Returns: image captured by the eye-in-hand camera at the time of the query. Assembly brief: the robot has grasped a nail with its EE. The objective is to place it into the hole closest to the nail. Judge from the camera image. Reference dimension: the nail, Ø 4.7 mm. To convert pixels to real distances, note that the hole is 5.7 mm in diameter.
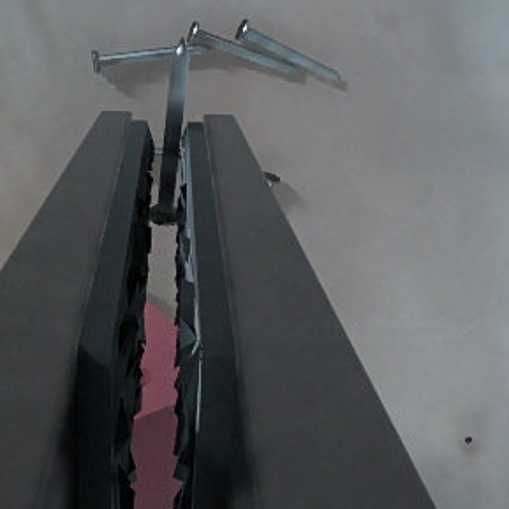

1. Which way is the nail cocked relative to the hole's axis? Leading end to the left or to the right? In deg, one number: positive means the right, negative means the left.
-6
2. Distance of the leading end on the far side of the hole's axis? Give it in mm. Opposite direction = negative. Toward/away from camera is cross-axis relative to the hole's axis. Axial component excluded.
-10.2
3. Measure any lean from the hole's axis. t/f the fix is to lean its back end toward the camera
false
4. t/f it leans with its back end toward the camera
true
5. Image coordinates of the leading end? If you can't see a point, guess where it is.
[164, 217]
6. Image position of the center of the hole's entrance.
[136, 377]
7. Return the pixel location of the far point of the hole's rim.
[136, 367]
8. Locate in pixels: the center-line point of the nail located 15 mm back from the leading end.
[175, 110]
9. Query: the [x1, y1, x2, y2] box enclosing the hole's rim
[119, 367, 153, 387]
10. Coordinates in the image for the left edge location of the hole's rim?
[118, 378]
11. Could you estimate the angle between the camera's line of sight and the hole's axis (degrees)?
56
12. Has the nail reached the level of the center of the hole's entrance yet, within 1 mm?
No
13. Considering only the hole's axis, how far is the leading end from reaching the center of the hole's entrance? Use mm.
31.4 mm
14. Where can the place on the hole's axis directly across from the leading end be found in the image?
[128, 193]
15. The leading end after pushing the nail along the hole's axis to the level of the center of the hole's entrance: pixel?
[168, 415]
